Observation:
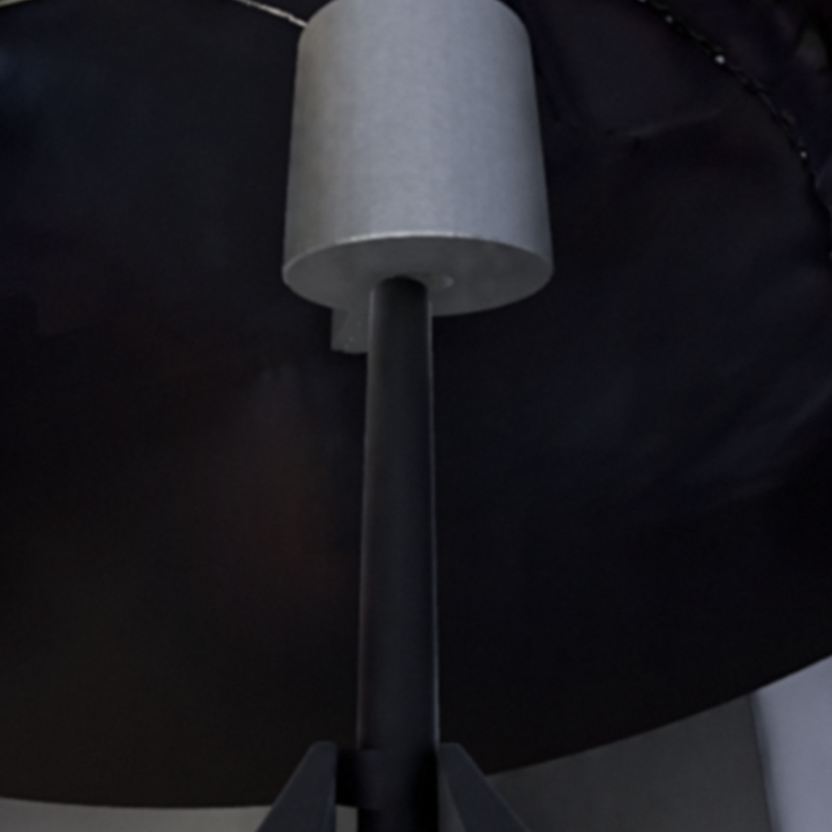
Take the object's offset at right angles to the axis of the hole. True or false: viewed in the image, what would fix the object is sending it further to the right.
True

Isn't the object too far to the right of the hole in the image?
No

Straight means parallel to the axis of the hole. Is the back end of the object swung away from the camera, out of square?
No
